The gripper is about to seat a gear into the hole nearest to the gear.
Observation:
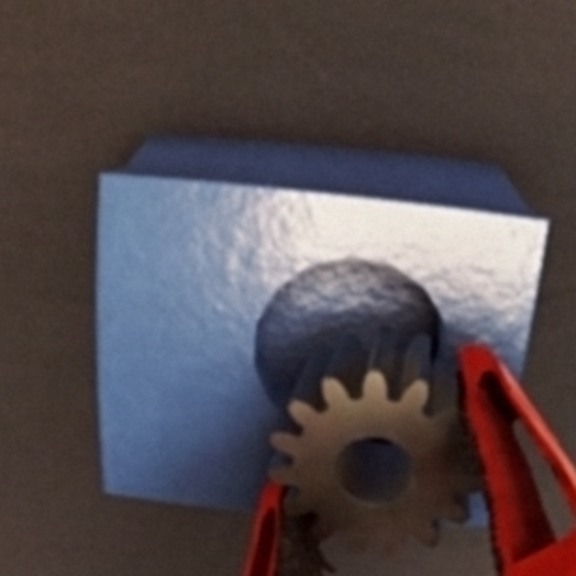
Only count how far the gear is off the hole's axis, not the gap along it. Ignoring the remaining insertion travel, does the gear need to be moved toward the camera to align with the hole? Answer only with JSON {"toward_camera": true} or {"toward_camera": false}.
{"toward_camera": true}

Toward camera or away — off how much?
12.9 mm away from the camera.

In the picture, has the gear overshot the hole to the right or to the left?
It has overshot to the right.

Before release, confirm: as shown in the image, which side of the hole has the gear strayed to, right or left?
Right
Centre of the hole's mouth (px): (350, 353)
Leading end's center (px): (385, 414)
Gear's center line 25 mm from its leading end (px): (375, 472)
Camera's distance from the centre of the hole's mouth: 15.1 cm
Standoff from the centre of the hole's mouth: 7.2 mm
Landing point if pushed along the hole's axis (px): (383, 401)
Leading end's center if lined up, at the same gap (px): (351, 364)
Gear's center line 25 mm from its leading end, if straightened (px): (394, 468)
